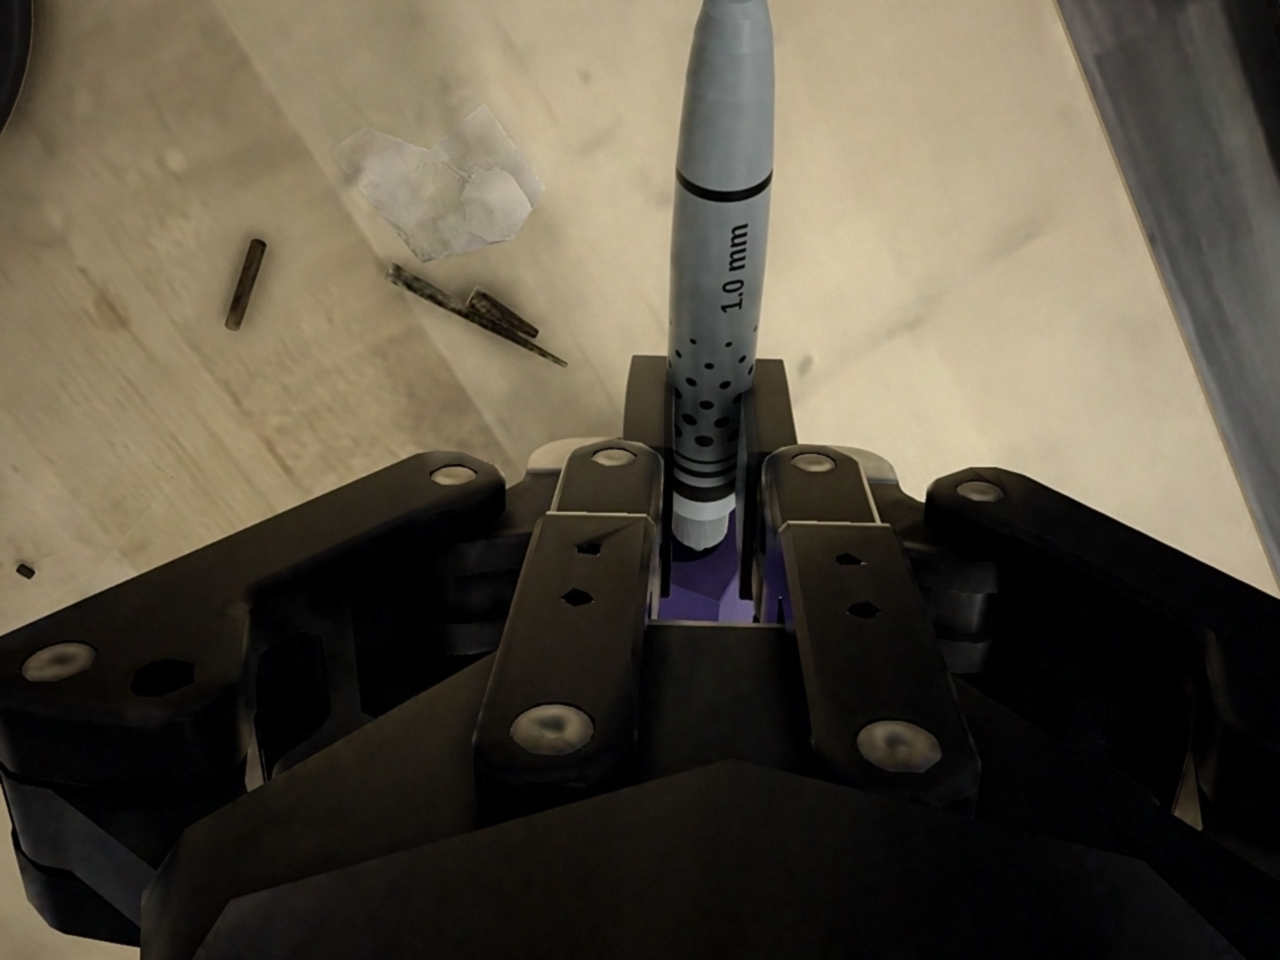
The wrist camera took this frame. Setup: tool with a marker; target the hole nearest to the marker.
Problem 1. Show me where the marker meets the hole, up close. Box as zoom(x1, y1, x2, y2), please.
zoom(470, 340, 810, 680)
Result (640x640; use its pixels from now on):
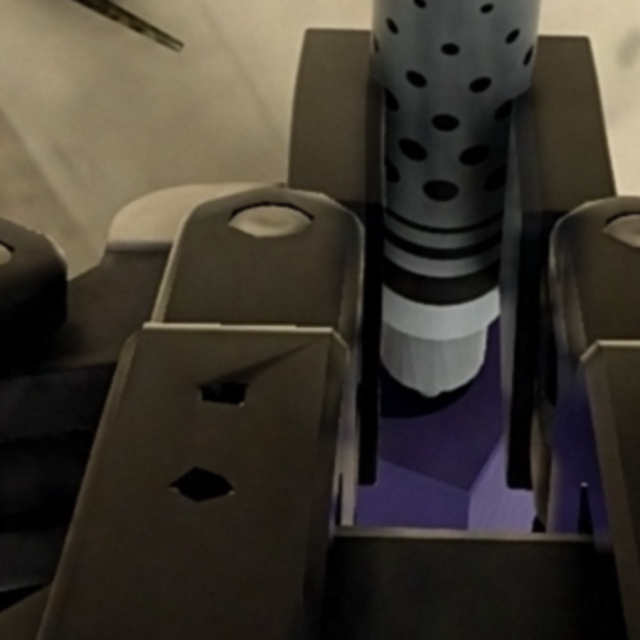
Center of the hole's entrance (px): [395, 358]
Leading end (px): [429, 390]
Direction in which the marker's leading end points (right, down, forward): [0.00, 0.61, 0.79]
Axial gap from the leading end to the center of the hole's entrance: 2.3 mm
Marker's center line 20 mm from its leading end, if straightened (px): [439, 226]
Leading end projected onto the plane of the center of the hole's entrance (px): [428, 407]
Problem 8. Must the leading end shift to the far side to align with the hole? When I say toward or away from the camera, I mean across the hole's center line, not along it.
Yes
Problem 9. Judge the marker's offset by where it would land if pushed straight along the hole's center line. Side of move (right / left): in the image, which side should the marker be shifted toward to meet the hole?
Left
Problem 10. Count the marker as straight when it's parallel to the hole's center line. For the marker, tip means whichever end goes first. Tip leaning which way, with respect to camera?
Away from the camera.
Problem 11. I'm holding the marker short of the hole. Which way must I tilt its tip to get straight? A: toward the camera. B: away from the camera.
A
